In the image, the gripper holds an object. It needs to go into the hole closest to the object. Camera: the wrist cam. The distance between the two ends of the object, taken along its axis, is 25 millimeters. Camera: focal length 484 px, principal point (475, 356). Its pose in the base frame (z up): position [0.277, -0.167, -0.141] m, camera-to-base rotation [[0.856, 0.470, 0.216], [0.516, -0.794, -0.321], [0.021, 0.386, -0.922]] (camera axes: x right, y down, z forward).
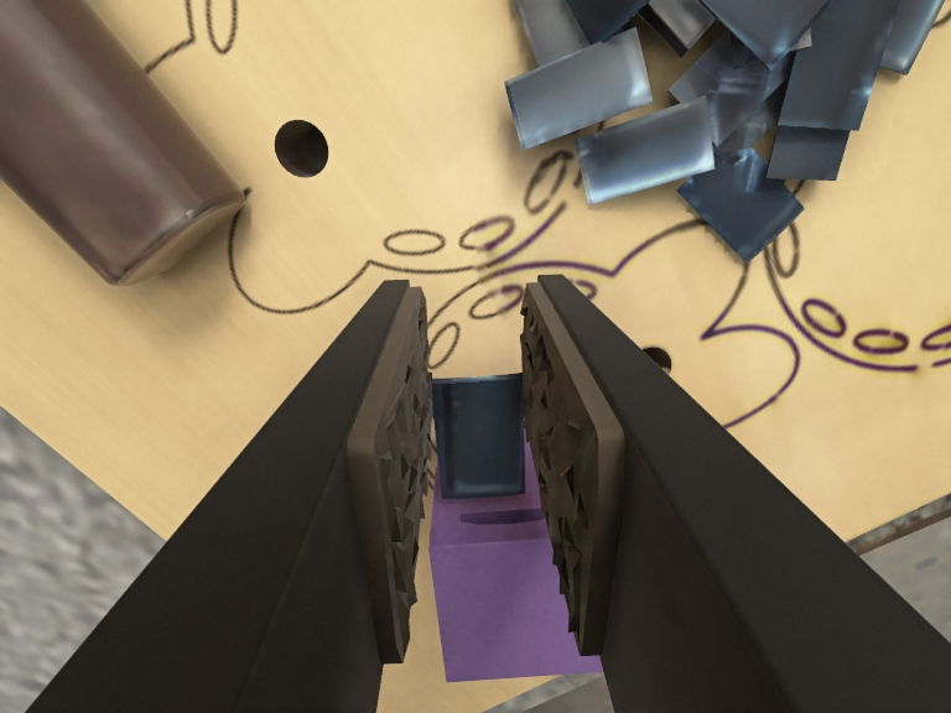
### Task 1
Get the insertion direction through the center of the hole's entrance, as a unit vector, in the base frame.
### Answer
[0.57, -0.82, 0.00]
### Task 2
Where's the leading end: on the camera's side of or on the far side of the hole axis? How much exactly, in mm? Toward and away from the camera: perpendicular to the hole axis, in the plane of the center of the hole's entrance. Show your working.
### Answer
Leading end at (483, 495), hole at (509, 517)
Gap along the axis ≈ 2.4 mm
Pushed straight in, it lands at (484, 505)
Its miss has a component of 12.6 px away from the camera
Scale that way ≈ 3.68 px/mm
Offset = 12.6 / 3.68 = 3.4 mm
Answer: 3.4 mm to the far side
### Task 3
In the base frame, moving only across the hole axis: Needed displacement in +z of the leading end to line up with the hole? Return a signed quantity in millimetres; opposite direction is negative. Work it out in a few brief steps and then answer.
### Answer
Move right ≈ 4.4 mm, along [0.82, 0.57, 0.02]
Move away from the camera ≈ -3.4 mm, along [0.02, 0.01, -1.00]
z: 4.4 × 0.02 + -3.4 × -1.0 = 3.5 mm
Answer: 3.5
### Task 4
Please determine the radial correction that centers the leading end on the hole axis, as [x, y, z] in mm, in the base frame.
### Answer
[3.6, 2.5, 3.5]
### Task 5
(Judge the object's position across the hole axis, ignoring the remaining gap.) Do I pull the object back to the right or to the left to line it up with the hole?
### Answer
right
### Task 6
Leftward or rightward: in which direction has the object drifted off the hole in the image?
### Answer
Leftward
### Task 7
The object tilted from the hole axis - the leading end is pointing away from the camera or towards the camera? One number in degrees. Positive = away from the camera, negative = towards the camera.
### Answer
1
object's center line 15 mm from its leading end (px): (479, 426)
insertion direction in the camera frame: [0.06, 0.92, 0.39]
